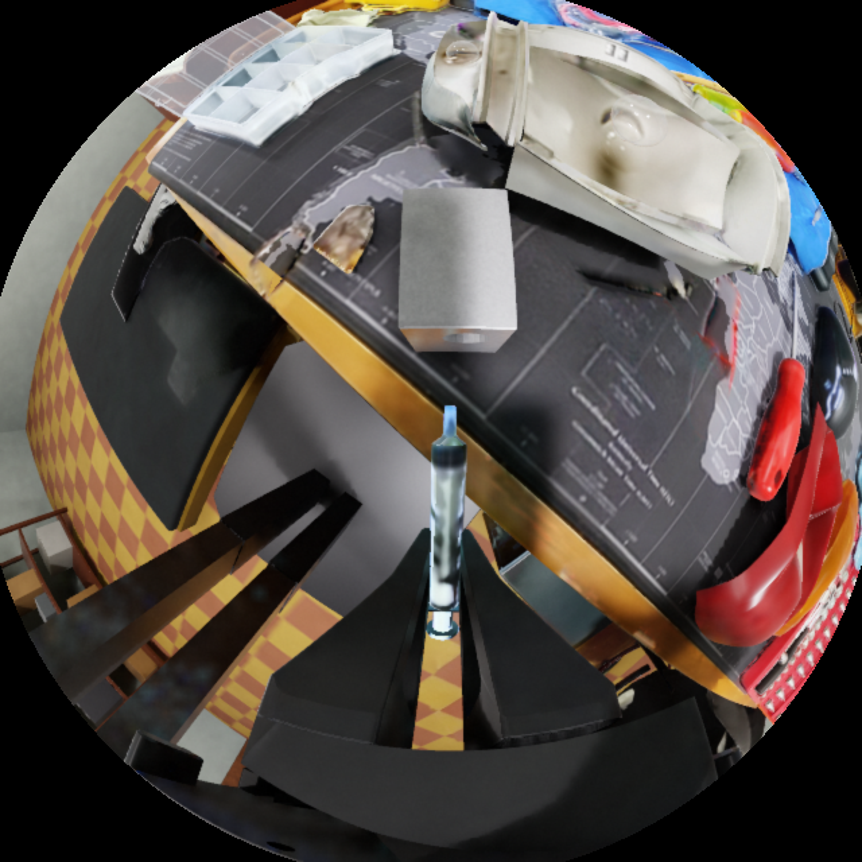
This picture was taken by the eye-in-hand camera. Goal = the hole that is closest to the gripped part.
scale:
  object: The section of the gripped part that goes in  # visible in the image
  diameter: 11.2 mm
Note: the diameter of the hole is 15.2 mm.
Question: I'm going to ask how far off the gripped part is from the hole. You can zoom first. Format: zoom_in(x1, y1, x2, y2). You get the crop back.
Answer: zoom_in(300, 240, 600, 540)
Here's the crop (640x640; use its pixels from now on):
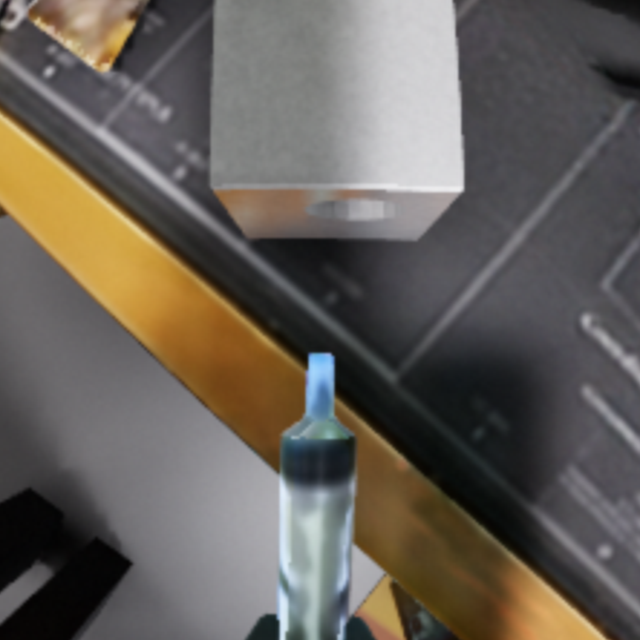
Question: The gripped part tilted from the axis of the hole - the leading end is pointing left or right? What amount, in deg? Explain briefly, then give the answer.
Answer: Leading end at [321, 353]
30 mm back along its center line: [315, 549]
If it were straight, that would be at [318, 549]
The difference has a component of 2.6 px left
At about 6.53 px/mm, that's 2.6 / 6.53 = 0.4 mm
Its rear end leans asin(0.4 / 30) = 1° that way, so its leading end points right
So: 1 degree right
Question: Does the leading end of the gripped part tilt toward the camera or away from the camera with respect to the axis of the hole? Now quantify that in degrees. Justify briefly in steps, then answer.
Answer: Leading end at [321, 353]
30 mm back along its center line: [315, 549]
If it were straight, that would be at [318, 549]
The difference has a component of 0.0 px away from the camera
At about 1.98 px/mm, that's 0.0 / 1.98 = 0.0 mm
Its rear end leans asin(0.0 / 30) = 0° that way
So: 0 degrees
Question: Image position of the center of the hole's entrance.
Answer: [356, 210]
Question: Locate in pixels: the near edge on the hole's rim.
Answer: [357, 199]
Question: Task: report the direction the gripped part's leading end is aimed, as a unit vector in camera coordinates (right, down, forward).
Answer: [0.02, -0.99, -0.10]
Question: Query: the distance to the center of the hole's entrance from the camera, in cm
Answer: 10.0 cm
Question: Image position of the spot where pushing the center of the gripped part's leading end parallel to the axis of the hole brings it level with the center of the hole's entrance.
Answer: [321, 209]
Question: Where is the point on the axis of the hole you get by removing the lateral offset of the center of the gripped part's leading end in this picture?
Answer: [356, 353]
